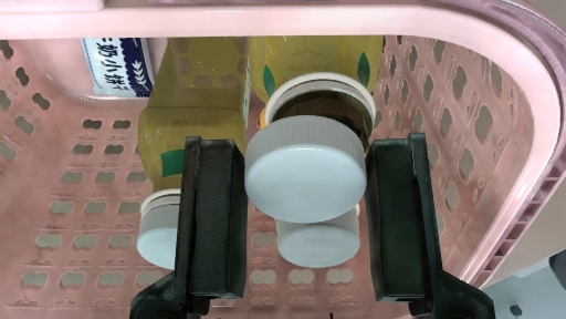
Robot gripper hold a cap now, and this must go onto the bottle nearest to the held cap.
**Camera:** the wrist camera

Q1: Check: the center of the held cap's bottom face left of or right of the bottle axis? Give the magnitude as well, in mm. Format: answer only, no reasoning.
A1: Left, 6.4 mm
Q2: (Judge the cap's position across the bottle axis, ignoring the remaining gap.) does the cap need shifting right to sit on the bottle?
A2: yes
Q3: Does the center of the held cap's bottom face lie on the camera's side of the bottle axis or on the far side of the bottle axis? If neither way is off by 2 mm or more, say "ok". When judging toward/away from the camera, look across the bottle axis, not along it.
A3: Camera's side
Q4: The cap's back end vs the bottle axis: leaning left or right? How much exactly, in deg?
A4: 0°
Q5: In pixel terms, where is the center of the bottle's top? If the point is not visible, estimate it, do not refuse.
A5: (322,148)
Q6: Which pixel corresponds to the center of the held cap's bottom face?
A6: (304,159)
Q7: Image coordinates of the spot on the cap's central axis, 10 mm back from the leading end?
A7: (305,182)
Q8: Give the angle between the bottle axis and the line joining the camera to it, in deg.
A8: 47°
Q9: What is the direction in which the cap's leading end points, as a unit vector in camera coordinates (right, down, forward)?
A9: [0.01, -0.73, 0.68]
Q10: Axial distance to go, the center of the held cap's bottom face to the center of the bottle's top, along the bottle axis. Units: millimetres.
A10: 11.1 mm
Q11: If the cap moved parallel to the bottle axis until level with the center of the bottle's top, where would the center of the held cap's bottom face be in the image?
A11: (303,135)
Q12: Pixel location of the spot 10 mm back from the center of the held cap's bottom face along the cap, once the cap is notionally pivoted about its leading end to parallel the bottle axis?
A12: (305,182)
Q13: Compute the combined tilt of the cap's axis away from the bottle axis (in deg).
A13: 1°
